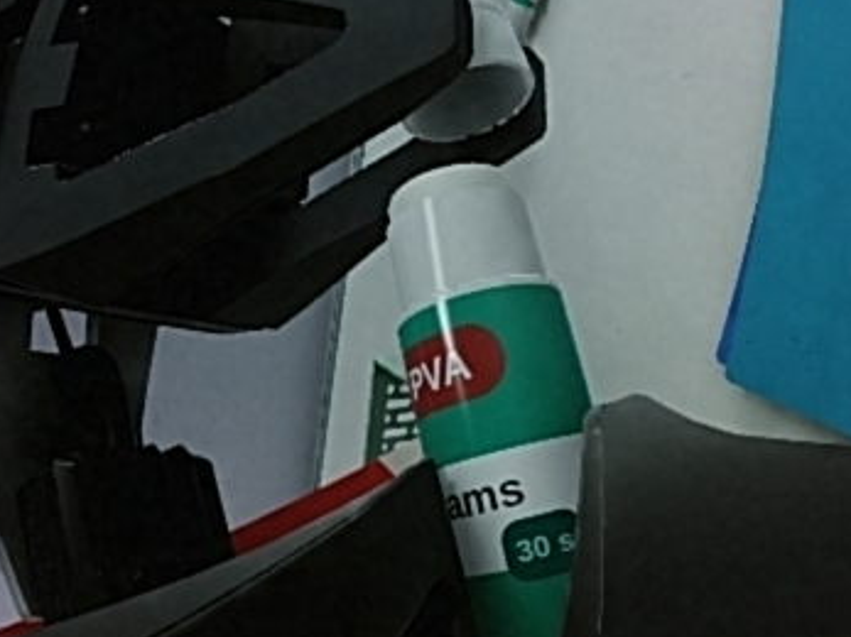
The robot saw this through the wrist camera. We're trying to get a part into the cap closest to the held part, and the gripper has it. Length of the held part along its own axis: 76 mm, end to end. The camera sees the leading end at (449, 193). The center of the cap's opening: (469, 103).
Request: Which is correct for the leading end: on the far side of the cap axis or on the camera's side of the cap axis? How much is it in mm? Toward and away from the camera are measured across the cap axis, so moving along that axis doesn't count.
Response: Camera's side, 6.4 mm
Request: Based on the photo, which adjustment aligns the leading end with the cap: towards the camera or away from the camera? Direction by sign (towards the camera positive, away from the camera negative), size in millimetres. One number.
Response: -6.4
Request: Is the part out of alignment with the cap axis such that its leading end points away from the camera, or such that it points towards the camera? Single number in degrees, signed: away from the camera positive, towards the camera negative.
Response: 1
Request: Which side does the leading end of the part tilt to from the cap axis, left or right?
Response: Right
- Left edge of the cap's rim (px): (409, 124)
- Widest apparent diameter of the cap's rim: 124 px
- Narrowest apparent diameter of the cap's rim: 64 px
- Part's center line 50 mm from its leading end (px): (550, 604)
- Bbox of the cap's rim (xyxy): [408, 64, 527, 138]
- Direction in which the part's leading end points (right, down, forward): [-0.21, -0.88, 0.43]
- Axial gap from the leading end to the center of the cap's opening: 15.1 mm
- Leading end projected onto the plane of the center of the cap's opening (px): (416, 95)
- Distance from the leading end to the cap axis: 9.1 mm
